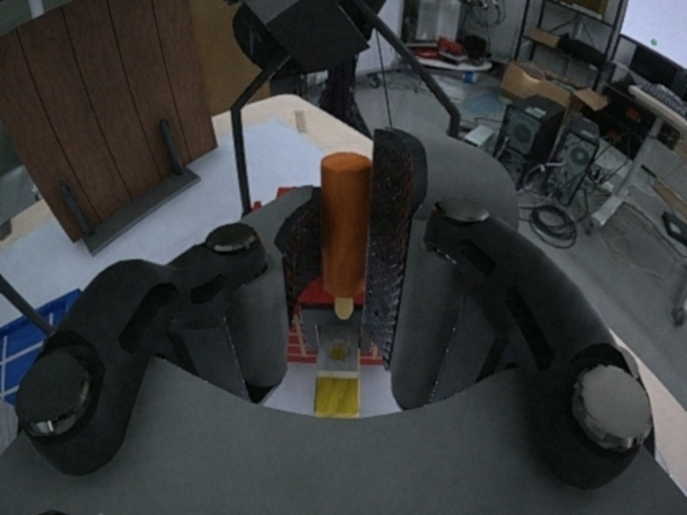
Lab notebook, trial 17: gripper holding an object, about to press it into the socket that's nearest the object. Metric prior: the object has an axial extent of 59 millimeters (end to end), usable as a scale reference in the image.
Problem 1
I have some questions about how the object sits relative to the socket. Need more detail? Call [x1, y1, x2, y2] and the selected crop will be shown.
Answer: [270, 220, 430, 380]
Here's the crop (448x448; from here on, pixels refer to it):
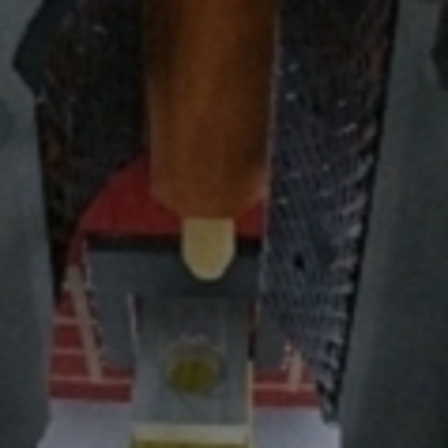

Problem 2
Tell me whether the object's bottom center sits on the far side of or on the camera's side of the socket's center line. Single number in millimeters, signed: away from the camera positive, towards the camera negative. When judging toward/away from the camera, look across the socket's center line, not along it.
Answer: 5.8

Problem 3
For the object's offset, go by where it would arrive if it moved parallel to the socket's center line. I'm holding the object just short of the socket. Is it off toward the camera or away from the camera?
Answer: It's off away from the camera.

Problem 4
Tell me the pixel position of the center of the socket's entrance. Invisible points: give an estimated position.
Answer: (191, 366)

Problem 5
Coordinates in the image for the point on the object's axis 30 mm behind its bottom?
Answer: (210, 84)

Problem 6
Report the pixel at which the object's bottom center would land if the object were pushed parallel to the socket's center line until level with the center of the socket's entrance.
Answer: (205, 330)

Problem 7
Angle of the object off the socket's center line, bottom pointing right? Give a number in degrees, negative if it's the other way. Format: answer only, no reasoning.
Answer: 0

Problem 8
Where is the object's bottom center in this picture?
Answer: (207, 270)

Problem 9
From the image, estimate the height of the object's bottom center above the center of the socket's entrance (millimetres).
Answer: 17.3 mm

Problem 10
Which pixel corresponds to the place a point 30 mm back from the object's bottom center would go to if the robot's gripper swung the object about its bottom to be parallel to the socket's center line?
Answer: (210, 123)

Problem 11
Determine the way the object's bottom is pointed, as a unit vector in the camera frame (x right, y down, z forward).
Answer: [-0.01, 0.78, 0.62]

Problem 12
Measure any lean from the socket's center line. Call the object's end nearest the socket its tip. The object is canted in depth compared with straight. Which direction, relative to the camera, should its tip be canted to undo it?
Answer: Away from the camera

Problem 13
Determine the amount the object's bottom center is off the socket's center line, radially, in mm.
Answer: 6.2 mm
